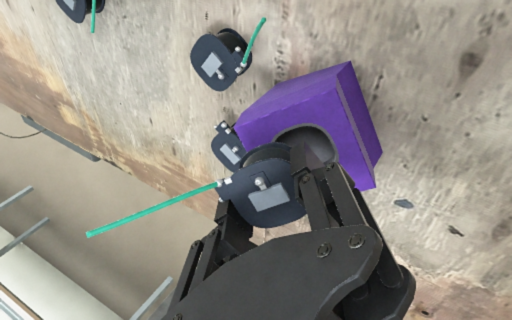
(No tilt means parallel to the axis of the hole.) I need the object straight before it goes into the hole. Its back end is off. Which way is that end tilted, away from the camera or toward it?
Toward the camera.

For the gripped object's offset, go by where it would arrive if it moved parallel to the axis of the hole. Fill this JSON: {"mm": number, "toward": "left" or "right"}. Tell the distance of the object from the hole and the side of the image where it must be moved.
{"mm": 13.7, "toward": "right"}

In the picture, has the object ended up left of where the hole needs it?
Yes

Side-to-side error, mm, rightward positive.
-13.7 mm

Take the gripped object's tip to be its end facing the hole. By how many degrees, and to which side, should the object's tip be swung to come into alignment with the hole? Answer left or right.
4.3 degrees, right

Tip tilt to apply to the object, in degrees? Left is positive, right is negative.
-4.3°

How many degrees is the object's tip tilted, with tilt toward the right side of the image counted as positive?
-4.3°
